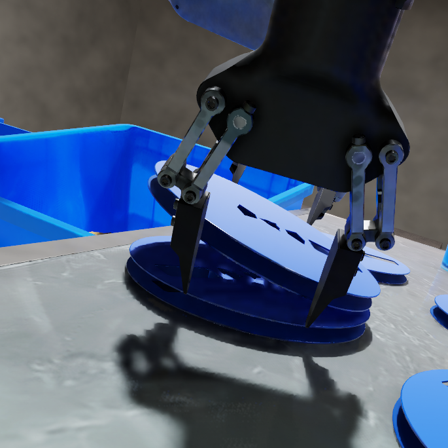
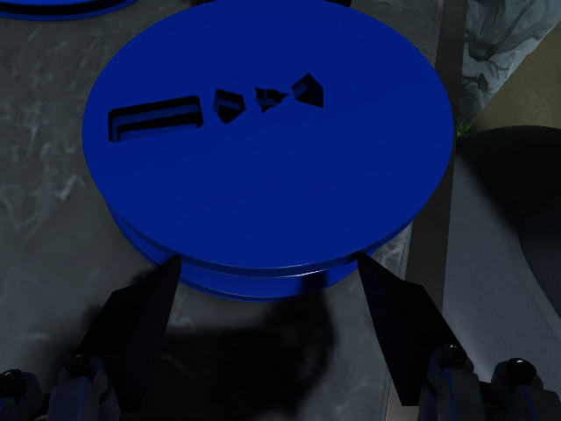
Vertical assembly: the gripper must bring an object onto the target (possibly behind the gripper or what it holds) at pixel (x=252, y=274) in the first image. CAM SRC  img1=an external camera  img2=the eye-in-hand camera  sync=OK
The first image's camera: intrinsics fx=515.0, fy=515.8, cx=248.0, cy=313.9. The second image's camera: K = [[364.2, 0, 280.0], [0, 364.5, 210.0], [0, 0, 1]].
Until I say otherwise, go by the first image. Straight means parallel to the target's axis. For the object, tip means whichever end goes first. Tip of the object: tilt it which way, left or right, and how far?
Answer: 13° to the right
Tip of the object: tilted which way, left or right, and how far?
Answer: 13° to the left
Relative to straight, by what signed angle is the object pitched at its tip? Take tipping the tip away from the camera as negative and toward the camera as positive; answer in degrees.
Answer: -3°
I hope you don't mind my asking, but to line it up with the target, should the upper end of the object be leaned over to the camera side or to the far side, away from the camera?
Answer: Far side
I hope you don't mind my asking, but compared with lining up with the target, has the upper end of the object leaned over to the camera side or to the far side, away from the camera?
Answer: Camera side
